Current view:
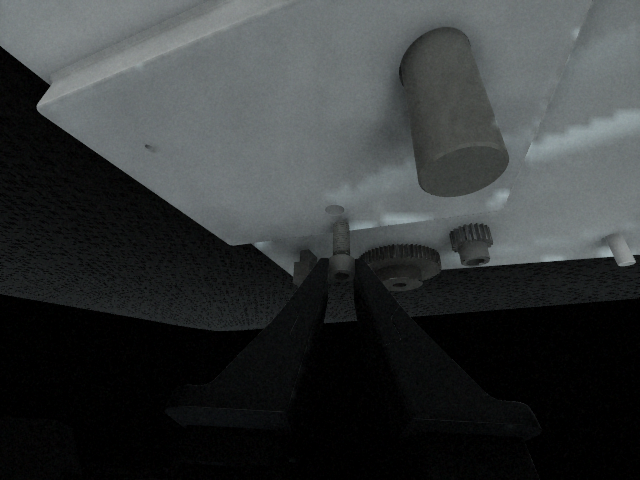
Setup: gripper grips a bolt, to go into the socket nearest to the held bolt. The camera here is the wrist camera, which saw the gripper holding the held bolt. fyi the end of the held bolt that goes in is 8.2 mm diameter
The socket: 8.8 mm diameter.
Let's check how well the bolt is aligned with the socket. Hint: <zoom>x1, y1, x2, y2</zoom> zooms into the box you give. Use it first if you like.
<zoom>290, 190, 410, 310</zoom>
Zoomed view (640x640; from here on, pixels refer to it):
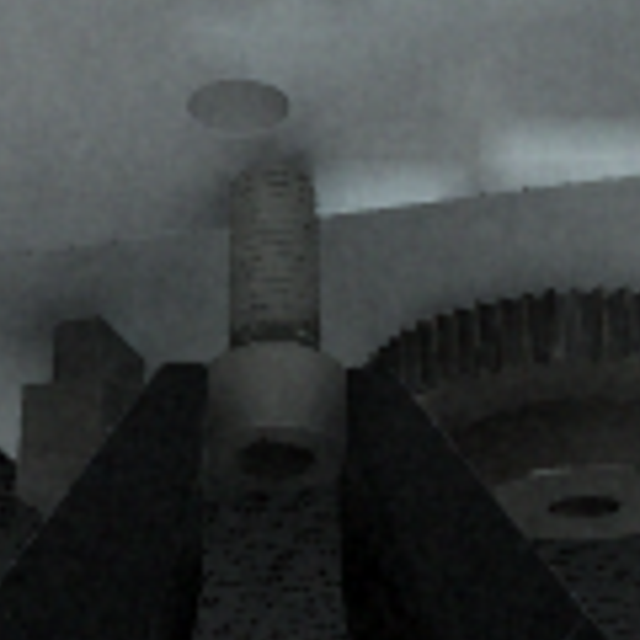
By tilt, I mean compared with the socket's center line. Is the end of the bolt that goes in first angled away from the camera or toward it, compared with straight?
away
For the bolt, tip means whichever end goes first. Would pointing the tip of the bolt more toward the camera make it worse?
No
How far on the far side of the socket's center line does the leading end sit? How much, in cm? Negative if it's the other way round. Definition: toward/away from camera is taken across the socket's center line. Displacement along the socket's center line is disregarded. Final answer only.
0.90
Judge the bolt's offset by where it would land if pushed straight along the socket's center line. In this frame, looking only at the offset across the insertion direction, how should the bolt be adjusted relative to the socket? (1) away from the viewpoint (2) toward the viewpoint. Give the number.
2
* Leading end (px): [273, 189]
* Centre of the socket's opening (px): [238, 108]
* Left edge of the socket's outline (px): [188, 108]
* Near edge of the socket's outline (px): [238, 80]
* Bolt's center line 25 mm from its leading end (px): [274, 427]
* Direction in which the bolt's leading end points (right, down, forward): [0.04, -0.84, 0.55]
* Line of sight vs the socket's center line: 57.3°
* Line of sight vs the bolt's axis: 53.8°
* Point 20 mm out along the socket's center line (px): [235, 309]
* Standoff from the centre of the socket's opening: 0.33 cm
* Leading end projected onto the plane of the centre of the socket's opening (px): [273, 159]
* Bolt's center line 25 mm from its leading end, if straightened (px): [272, 440]
